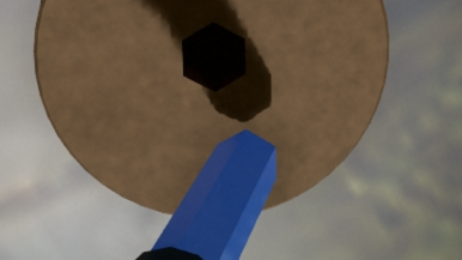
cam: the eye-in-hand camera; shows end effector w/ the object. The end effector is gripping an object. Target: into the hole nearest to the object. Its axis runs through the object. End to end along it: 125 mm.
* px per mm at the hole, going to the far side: 6.6
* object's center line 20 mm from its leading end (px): [218, 214]
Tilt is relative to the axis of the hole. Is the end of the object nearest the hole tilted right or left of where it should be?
right
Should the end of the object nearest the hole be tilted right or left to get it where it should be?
left
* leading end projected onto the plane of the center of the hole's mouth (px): [239, 125]
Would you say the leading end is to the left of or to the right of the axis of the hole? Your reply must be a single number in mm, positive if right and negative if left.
1.6
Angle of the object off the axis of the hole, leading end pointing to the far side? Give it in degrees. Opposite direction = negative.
5
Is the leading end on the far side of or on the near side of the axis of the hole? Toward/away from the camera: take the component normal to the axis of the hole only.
far side
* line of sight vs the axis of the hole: 18 degrees
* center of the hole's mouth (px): [214, 57]
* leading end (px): [246, 161]
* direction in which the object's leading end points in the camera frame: [0.16, -0.32, 0.94]
